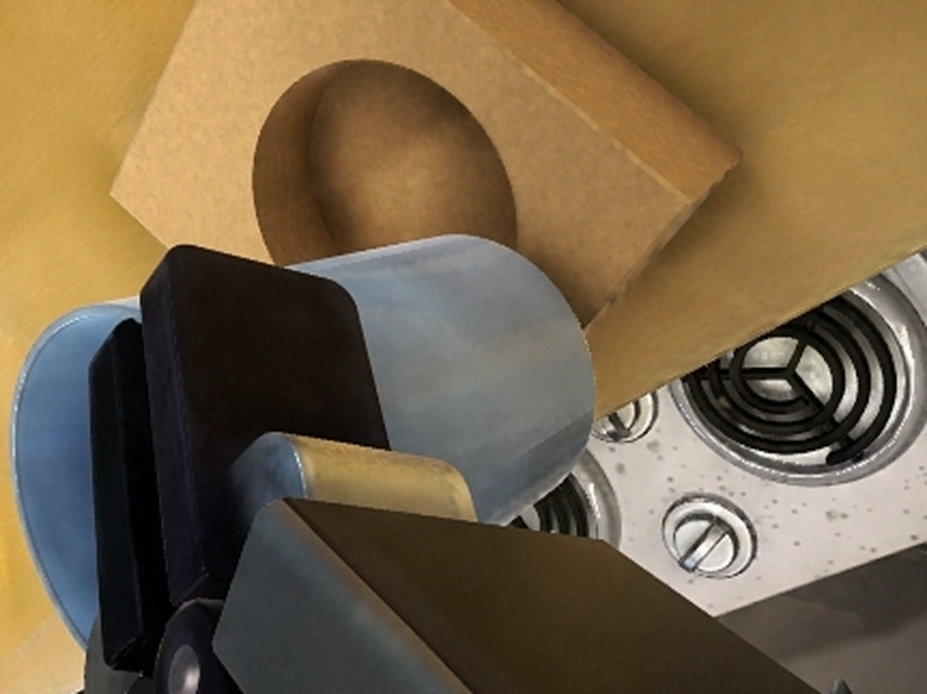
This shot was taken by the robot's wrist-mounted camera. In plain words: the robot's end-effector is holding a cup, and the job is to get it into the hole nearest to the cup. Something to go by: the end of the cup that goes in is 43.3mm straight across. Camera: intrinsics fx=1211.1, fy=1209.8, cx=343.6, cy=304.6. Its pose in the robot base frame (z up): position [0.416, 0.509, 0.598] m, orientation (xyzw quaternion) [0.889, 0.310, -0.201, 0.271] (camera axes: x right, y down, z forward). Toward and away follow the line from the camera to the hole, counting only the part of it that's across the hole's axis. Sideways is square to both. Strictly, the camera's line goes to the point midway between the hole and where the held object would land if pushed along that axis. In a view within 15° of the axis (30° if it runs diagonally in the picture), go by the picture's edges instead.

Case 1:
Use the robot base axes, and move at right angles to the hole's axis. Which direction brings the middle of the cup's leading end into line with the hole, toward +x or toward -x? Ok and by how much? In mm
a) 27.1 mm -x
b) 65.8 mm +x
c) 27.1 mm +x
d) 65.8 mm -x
a
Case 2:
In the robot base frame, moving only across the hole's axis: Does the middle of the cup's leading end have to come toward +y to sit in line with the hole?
Yes
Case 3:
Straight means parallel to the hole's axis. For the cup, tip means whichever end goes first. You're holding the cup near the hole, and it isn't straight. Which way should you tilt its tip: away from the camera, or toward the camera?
away
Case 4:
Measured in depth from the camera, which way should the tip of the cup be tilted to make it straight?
Away from the camera
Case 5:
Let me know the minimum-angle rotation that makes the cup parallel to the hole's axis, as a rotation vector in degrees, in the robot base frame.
[1, 11, 0]
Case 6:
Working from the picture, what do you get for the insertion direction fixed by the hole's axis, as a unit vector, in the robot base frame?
[0.00, 0.00, -1.00]
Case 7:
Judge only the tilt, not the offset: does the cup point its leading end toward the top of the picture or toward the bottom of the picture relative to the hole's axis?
Down
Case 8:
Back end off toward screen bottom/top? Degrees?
Toward screen top, 11°
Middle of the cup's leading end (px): [474, 370]
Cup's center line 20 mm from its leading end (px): [391, 407]
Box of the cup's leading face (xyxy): [366, 234, 599, 504]
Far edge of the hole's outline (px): [287, 285]
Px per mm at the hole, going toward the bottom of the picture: 6.5
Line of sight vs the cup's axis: 38°
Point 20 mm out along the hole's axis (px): [304, 254]
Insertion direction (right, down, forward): [0.52, -0.36, 0.77]
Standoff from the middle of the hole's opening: 4.0 mm
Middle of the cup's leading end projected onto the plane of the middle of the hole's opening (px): [485, 360]
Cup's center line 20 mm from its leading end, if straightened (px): [409, 429]
